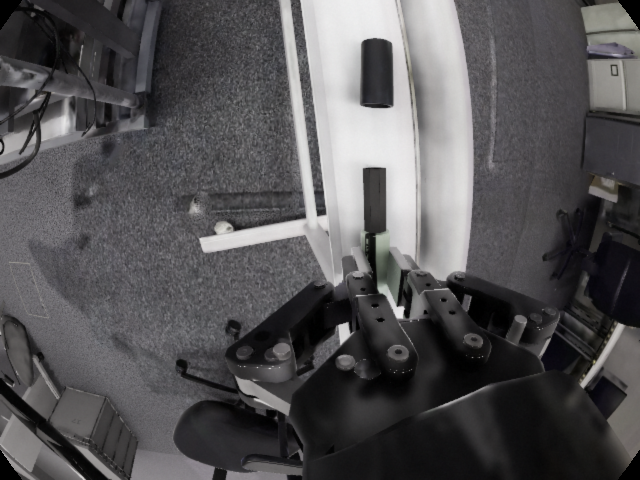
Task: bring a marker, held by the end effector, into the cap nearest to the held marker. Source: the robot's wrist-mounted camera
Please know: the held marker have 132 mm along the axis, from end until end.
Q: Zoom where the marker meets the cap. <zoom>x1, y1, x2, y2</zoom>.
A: <zoom>320, 80, 500, 260</zoom>
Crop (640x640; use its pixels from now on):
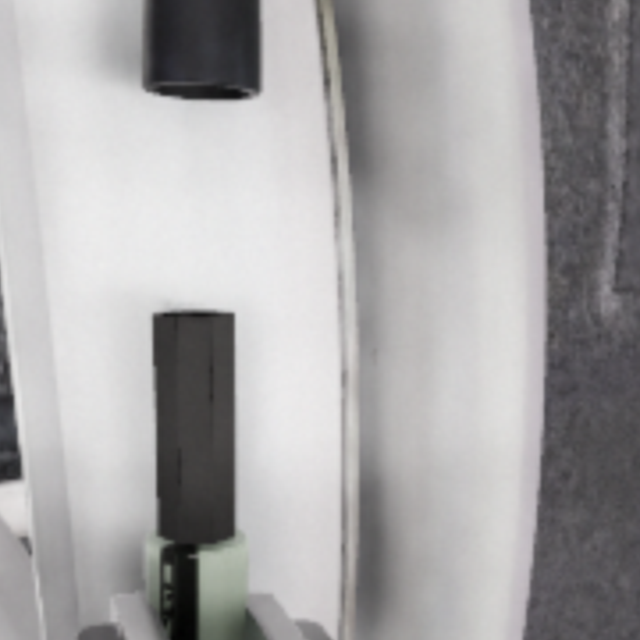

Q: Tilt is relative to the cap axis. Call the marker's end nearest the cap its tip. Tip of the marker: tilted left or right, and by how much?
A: Left by 5°

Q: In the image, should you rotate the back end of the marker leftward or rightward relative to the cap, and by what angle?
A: Leftward, 5°

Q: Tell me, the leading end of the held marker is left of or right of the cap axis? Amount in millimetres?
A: 0.1 mm left

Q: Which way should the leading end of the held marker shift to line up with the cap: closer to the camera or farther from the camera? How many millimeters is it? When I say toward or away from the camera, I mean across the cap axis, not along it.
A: Unclear from this view: probably between 4.0 mm closer and 11.0 mm farther. A closer look or another angle would help.
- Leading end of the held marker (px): (192, 313)
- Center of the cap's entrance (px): (201, 92)
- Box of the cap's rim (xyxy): [152, 84, 249, 99]
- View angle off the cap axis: 81 deg
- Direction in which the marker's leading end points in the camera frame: [-0.07, -0.94, -0.33]
